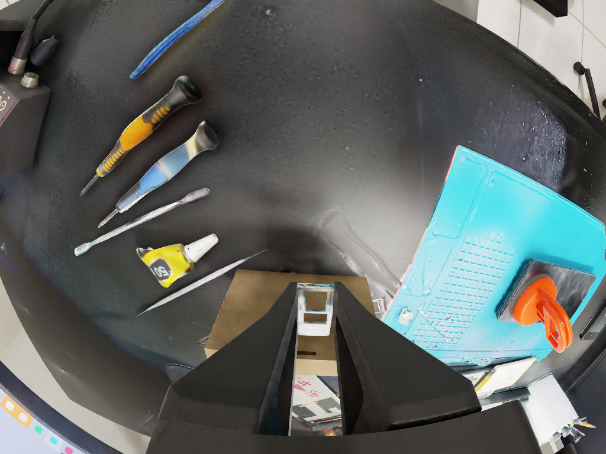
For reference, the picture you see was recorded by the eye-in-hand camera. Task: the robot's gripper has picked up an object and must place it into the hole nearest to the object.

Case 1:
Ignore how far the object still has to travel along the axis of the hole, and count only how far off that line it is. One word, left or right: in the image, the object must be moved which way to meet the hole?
left
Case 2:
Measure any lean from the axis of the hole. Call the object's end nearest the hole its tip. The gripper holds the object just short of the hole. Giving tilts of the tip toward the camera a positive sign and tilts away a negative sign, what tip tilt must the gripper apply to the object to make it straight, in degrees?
+9.2°
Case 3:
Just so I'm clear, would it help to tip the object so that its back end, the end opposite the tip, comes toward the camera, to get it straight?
No
